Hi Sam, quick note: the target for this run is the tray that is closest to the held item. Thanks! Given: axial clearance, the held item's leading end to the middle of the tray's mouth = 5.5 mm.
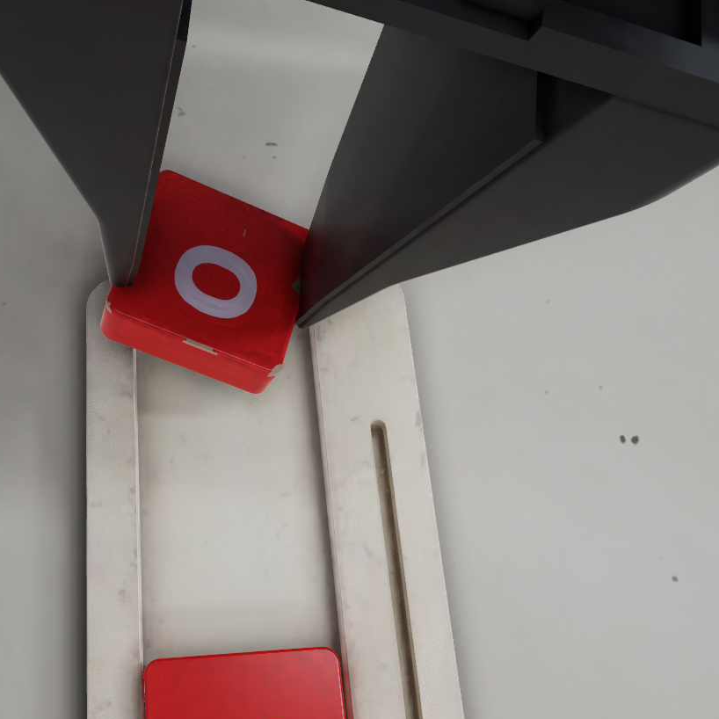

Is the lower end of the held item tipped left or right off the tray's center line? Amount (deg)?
12.9° left
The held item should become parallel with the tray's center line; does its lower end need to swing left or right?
right
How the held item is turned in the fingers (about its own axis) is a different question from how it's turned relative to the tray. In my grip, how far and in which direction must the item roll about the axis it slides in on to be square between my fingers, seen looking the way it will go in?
12.9° counterclockwise
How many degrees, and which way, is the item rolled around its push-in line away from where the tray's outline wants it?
19.6° clockwise.
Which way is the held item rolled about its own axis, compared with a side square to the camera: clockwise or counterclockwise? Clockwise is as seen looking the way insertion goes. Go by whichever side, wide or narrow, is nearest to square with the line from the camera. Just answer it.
counterclockwise
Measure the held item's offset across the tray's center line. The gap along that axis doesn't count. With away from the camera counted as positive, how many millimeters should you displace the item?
-31.3 mm
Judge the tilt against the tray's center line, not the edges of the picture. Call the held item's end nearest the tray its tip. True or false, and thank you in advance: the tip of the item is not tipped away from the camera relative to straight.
True
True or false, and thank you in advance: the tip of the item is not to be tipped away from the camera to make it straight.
False
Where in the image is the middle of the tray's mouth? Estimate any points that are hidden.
(233, 467)
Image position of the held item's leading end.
(206, 295)
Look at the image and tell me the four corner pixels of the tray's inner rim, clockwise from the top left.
(132, 298), (310, 293), (348, 660), (140, 674)
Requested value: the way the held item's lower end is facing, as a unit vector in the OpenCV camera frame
[-0.30, 0.34, 0.89]
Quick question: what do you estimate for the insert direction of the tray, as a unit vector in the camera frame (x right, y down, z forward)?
[-0.08, 0.33, 0.94]
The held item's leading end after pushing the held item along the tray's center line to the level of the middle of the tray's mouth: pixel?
(206, 309)
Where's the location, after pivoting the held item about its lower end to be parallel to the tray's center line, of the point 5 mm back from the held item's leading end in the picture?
(207, 281)
